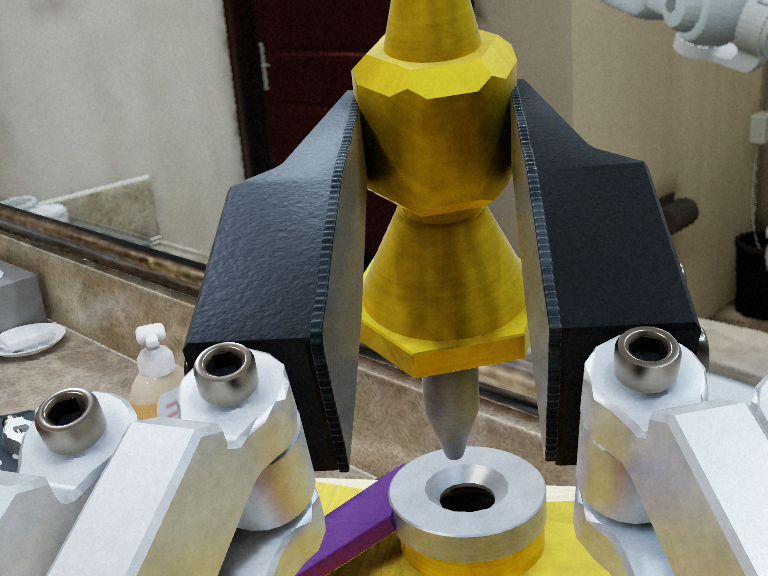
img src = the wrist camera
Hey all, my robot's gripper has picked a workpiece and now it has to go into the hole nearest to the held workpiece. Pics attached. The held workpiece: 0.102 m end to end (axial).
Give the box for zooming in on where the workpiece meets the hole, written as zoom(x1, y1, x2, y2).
zoom(360, 276, 660, 576)
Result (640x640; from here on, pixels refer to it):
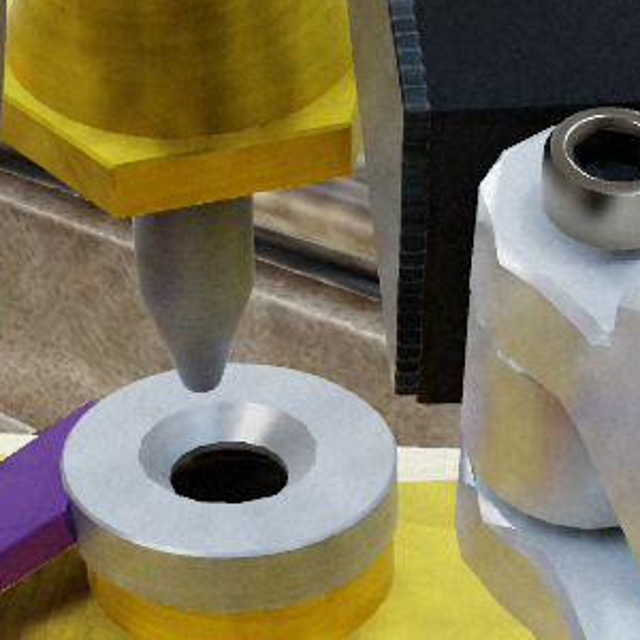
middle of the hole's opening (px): (227, 450)
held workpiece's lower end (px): (201, 377)
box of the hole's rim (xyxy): [146, 405, 309, 499]
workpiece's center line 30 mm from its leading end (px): (186, 109)
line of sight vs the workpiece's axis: 44°
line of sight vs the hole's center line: 56°
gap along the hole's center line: 7.5 mm
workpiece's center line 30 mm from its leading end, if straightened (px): (181, 63)
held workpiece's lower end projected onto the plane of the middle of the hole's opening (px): (205, 450)
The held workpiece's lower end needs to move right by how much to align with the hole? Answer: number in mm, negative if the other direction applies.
1.9
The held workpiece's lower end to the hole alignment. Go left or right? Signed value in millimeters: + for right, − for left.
1.9
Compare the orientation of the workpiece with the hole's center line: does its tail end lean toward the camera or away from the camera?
toward
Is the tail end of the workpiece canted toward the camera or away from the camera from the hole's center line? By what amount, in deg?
toward, 14°
